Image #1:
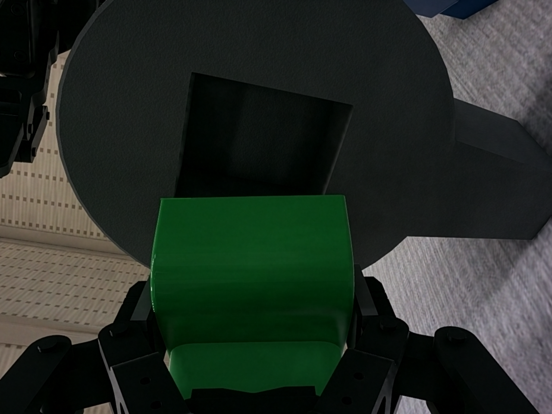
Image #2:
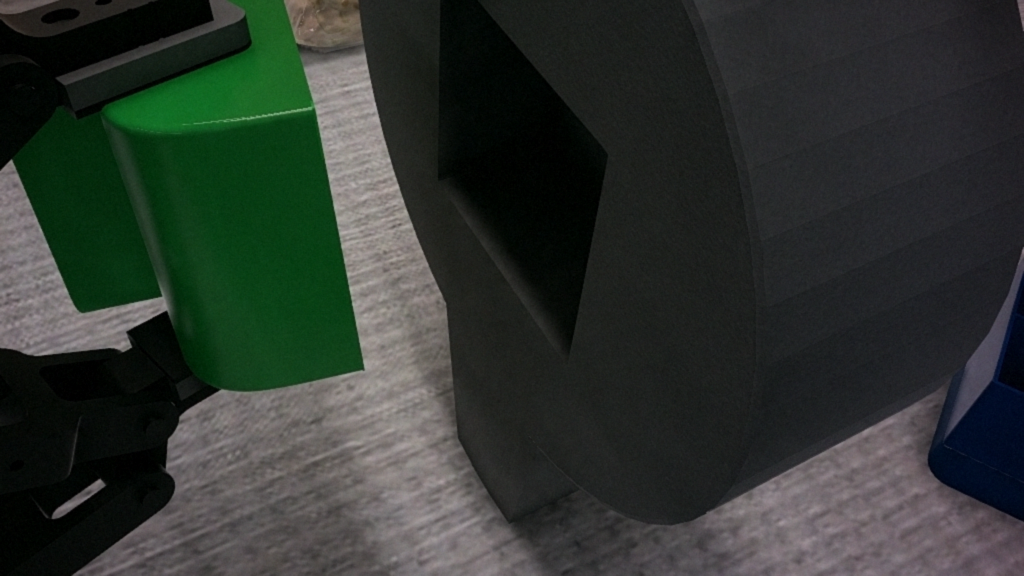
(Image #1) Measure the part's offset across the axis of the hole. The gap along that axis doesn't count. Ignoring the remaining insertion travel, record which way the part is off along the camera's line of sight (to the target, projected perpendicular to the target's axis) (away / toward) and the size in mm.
Away, 20.5 mm
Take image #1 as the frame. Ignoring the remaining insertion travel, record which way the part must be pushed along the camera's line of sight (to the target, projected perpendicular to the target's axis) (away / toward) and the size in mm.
Toward, 20.5 mm
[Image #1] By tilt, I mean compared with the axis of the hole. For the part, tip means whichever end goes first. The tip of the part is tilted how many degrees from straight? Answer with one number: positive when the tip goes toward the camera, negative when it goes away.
+13°
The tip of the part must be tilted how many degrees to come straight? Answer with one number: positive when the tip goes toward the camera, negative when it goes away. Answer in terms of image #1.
-13°
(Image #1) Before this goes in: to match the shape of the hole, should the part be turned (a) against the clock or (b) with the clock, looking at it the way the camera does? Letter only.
b
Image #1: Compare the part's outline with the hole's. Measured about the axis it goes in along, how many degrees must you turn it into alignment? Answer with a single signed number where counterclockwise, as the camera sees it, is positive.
-13 degrees
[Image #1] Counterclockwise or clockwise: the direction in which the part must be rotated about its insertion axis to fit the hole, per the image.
clockwise
